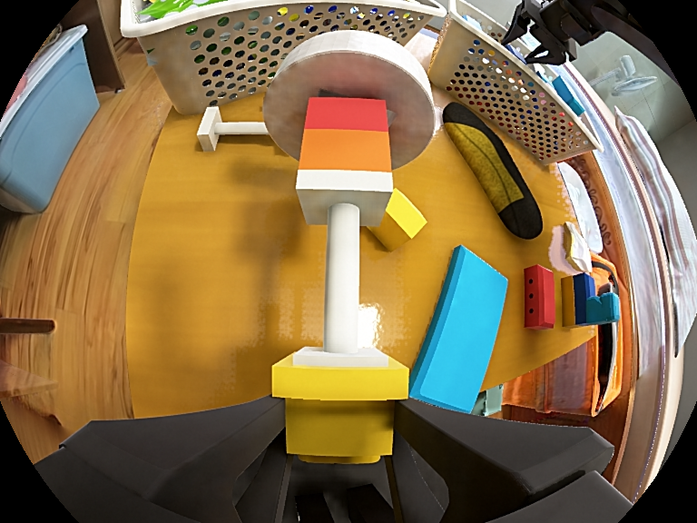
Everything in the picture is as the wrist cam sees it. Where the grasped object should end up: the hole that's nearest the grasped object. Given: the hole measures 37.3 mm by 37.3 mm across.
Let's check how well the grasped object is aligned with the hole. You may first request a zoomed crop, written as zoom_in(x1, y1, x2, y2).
zoom_in(190, 50, 600, 460)
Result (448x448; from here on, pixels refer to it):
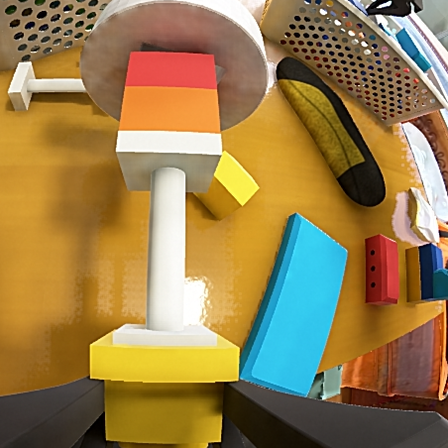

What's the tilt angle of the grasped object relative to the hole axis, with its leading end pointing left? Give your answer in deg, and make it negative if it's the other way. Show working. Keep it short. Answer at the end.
Leading end at (171, 79)
50 mm back along its center line: (167, 185)
If it were straight, that would be at (155, 181)
The difference has a component of 12.7 px right
At about 2.94 px/mm, that's 12.7 / 2.94 = 4.3 mm
Its rear end leans asin(4.3 / 50) = 5° that way, so its leading end points left
Answer: 5

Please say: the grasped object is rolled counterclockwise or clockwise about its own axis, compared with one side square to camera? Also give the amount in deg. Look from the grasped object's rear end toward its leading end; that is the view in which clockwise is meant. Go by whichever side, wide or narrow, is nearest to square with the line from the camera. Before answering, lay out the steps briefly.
Across its leading end, its midline runs from (133, 79) to (208, 81)
Square to the camera, that would run from (133, 79) to (208, 81)
So it's rolled about 0°
Answer: 0 deg

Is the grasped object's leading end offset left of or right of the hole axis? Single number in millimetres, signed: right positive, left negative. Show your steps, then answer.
Leading end at (171, 79), hole at (172, 83)
Gap along the axis ≈ 4.3 mm
Pushed straight in, it lands at (172, 73)
Its miss has a component of 1.7 px left
Scale that way ≈ 2.26 px/mm
Offset = 1.7 / 2.26 = 0.8 mm
Answer: -0.8

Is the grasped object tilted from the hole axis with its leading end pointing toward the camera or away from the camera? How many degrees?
3 deg toward

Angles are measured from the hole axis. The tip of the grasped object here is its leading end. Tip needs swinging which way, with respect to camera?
Away from the camera.

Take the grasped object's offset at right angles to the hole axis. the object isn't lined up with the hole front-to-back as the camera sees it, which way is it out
forward, toward the camera

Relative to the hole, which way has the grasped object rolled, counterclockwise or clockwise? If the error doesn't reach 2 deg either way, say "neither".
counterclockwise

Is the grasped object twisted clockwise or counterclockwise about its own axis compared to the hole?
counterclockwise

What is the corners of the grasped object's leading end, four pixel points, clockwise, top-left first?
(130, 52), (213, 54), (203, 104), (136, 101)

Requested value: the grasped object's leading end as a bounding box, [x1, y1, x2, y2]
[130, 52, 213, 104]

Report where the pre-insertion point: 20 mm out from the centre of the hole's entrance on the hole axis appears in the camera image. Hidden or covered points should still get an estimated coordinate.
(167, 115)

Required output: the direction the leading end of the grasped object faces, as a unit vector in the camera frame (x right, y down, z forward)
[0.02, -0.97, 0.24]
